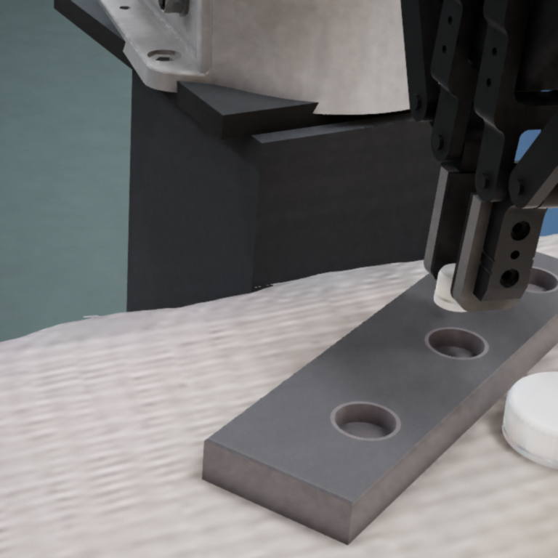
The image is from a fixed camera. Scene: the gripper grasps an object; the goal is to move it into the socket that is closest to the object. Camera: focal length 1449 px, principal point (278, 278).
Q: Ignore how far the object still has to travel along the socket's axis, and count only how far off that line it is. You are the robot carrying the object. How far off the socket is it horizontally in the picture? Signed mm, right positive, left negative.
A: -2.2 mm
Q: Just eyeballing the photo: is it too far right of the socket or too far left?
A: It's too far left.
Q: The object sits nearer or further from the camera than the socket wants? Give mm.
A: Nearer, 1.8 mm.
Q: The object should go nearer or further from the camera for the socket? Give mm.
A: Further, 1.8 mm.
